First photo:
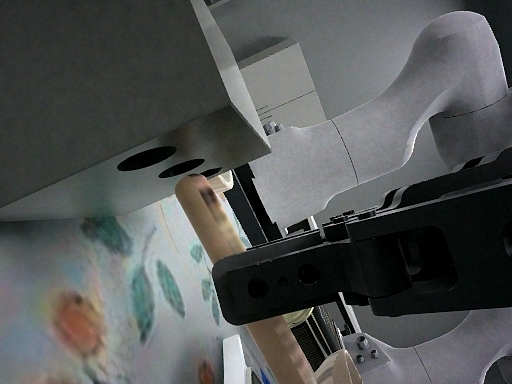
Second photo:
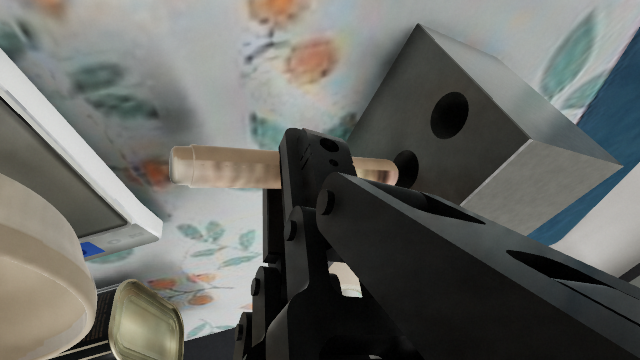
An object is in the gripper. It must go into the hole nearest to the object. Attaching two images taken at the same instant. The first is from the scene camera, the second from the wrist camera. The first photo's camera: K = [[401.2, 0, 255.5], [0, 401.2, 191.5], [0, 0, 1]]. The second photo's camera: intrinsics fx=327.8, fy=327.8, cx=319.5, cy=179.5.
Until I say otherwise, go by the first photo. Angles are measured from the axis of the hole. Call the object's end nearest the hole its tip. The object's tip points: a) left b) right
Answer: a
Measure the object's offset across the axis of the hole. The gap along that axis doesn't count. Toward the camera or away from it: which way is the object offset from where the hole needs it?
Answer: Away
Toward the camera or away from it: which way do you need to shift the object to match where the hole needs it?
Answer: Toward
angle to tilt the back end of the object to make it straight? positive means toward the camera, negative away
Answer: -3°
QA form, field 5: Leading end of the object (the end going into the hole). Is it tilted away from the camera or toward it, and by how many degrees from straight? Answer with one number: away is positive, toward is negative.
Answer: 3°
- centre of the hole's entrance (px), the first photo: (181, 168)
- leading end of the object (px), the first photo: (186, 177)
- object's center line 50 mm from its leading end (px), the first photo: (253, 300)
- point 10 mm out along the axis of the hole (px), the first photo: (191, 194)
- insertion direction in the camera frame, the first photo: [-0.37, -0.92, 0.09]
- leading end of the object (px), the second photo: (392, 175)
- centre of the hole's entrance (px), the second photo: (403, 170)
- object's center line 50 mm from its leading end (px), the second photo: (285, 170)
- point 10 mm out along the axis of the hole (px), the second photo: (384, 167)
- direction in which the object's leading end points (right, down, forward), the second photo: [0.85, 0.03, 0.53]
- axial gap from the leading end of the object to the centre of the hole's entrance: 0.28 cm
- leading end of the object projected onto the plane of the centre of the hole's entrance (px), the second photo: (397, 175)
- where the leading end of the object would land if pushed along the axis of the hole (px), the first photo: (183, 170)
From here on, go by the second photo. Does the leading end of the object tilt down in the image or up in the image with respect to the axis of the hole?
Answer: up
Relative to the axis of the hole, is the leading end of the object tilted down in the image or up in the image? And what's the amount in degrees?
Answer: up, 5°
